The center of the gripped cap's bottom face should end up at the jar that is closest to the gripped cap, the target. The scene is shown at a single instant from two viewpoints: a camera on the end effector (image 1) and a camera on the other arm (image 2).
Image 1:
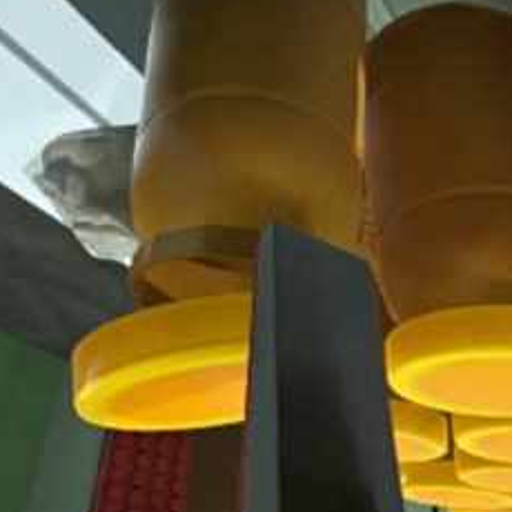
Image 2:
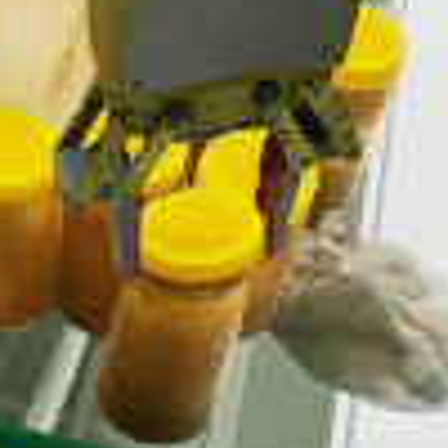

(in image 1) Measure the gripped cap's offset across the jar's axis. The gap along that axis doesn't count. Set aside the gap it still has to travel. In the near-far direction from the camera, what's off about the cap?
It's too near the camera.
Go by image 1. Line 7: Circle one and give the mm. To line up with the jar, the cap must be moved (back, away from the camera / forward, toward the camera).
Back, away from the camera, 5.4 mm
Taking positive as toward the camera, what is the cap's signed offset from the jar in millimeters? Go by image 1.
+5.4 mm
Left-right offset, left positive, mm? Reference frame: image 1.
4.1 mm
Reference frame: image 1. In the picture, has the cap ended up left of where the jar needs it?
Yes
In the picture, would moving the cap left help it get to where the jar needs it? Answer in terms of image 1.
No
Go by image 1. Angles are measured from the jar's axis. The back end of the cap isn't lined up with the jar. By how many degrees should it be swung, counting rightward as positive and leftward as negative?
-15°
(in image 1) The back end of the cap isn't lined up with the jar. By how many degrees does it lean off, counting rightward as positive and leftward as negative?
+15°
